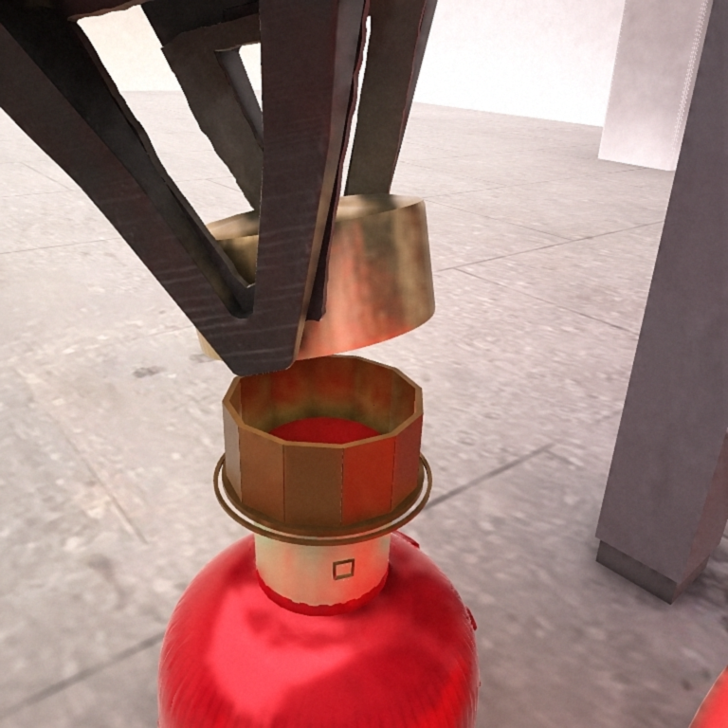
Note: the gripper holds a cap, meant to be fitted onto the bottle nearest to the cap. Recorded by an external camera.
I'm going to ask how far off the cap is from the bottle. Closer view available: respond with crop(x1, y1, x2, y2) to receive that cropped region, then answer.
crop(150, 190, 540, 580)
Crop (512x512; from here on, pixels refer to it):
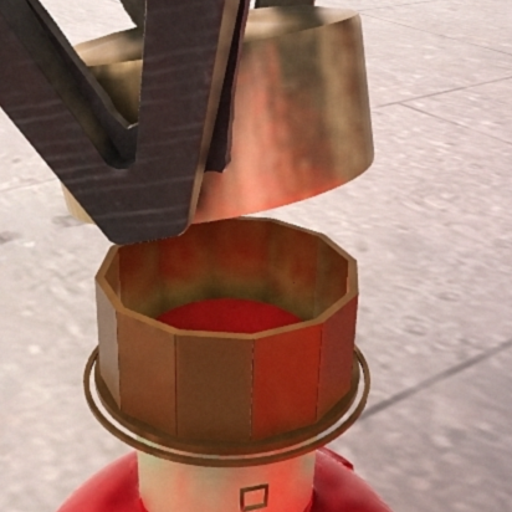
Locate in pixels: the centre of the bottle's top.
(229, 267)
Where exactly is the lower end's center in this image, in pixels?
(222, 179)
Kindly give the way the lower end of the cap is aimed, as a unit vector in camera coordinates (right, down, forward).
[0.16, 0.95, 0.29]
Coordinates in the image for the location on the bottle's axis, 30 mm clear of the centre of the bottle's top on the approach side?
(231, 84)
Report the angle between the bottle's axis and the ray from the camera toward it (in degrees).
62°
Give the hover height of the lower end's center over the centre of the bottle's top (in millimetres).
14 mm
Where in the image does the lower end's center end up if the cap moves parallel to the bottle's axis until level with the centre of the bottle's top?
(221, 261)
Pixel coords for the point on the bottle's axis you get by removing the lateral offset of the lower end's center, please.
(230, 184)
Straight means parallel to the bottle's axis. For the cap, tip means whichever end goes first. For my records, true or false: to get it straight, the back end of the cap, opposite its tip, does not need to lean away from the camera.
True
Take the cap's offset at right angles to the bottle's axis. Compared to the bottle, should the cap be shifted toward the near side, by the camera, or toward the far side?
Toward the near side, 2 mm.
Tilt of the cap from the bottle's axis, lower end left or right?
right
